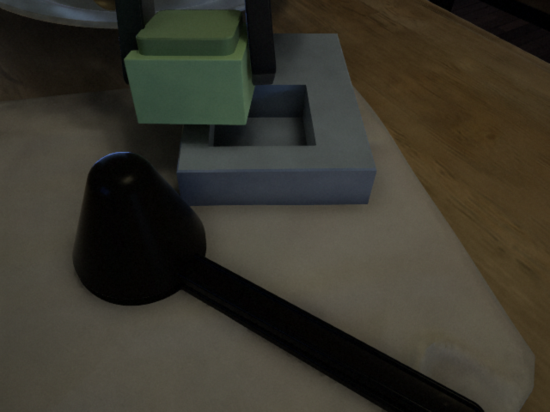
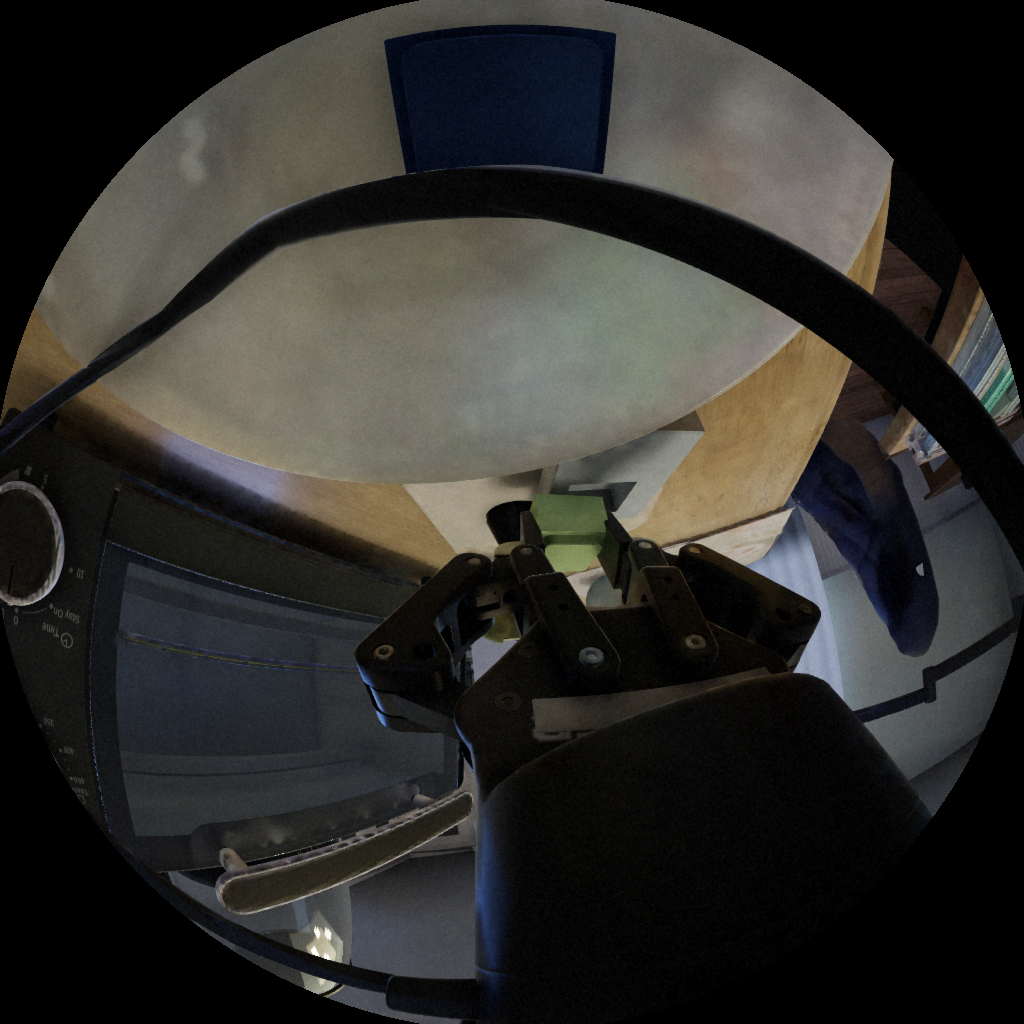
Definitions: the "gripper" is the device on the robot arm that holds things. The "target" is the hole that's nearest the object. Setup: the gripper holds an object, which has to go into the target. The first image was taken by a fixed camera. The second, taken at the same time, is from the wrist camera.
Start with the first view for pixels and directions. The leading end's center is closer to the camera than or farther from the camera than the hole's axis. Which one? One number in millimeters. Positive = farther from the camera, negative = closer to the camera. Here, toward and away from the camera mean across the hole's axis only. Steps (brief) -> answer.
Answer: The first view: leading end at (201, 100), hole at (261, 113)
The second view: leading end at (560, 515), hole at (595, 499)
Let g be the gap along the axis, d the offset away from the first view's camera, and s the offset to the right in the first view
s ≈ -18.9 mm
In the first view it looks 3.6 mm out along the axis: 0.8 g + 0.59 d + 0.05 s = 3.6
In the second view it looks 3.4 mm out along the axis: 0.91 g - 0.39 d + 0.13 s = 3.4
Solving: g = 6.2 mm, d = -0.6 mm
Answer: -0.6
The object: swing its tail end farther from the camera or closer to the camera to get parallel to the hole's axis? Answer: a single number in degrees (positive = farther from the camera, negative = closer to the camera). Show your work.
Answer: If it were straight, the object would be seen about 55° from end-on
It's seen about 65° from end-on
Its tail end leans 65 - 55 = 10° farther from the camera, so its leading end points closer to the camera
Answer: -10
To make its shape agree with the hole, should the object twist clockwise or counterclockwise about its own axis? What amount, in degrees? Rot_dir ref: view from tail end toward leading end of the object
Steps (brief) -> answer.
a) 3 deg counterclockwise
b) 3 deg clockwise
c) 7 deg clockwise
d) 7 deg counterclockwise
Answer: Across its leading end, its midline runs from (152, 99) to (251, 101)
Matched to the hole, that would run from (151, 102) to (251, 98)
So it's rolled about 7° clockwise
Answer: d
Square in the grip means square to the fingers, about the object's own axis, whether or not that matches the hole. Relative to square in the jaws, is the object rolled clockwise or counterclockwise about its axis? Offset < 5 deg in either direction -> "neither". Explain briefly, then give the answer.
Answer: Across its leading end, its midline runs from (152, 99) to (251, 101)
Square in the fingers, that would run from (151, 103) to (251, 97)
So it's rolled about 8° clockwise
Answer: clockwise
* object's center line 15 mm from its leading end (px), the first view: (195, 53)
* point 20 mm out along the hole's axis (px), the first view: (261, 58)
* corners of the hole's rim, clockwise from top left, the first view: (212, 84), (305, 84), (316, 145), (208, 146)
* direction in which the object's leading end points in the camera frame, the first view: [0.02, 0.78, 0.62]
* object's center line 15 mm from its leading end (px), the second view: (565, 542)
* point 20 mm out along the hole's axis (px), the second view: (603, 537)
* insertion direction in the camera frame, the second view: [-0.10, -0.90, 0.42]
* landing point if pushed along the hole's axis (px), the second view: (558, 503)
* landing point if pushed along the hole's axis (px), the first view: (203, 116)
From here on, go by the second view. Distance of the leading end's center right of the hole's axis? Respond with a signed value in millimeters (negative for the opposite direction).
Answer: -18.5
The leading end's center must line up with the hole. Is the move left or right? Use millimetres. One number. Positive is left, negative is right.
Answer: -18.5
